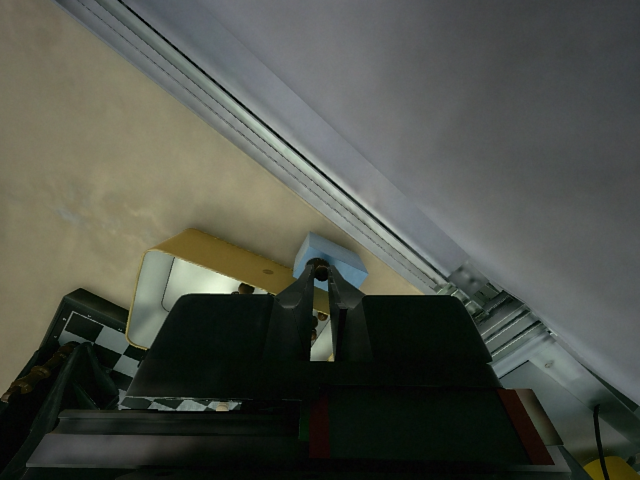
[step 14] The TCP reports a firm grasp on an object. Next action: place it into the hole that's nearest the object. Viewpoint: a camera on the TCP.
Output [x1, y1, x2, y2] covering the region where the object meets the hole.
[260, 230, 360, 330]
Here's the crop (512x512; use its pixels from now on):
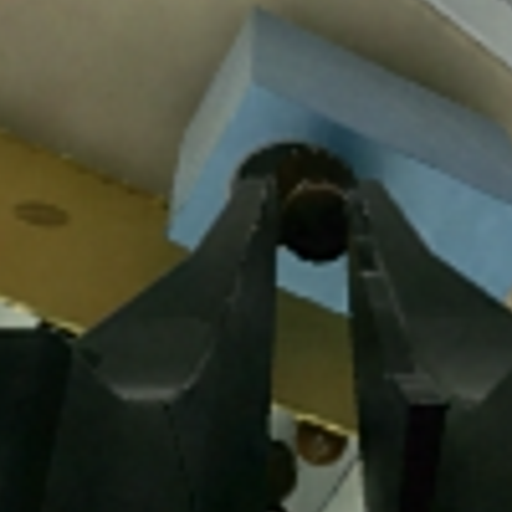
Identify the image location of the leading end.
(311, 193)
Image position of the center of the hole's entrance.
(288, 195)
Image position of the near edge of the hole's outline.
(284, 142)
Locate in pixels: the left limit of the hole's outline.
(229, 199)
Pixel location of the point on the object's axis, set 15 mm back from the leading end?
(315, 211)
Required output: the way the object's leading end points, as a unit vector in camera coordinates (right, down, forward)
[-0.04, -0.05, 1.00]
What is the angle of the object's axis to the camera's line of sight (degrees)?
11°
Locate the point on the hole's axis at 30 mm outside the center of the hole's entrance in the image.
(293, 297)
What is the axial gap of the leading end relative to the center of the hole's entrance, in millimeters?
3.4 mm
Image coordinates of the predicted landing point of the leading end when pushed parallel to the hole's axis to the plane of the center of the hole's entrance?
(310, 183)
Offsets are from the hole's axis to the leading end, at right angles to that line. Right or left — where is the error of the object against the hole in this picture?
Right
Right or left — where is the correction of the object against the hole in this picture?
Left
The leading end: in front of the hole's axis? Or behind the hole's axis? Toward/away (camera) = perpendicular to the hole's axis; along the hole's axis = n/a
in front
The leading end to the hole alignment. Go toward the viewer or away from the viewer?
away
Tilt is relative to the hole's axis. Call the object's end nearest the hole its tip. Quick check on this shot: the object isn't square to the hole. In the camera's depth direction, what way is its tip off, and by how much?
Away from the camera, 18°
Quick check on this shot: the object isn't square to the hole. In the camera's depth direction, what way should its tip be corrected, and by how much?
Toward the camera, 18°
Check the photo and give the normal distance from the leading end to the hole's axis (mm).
4.6 mm
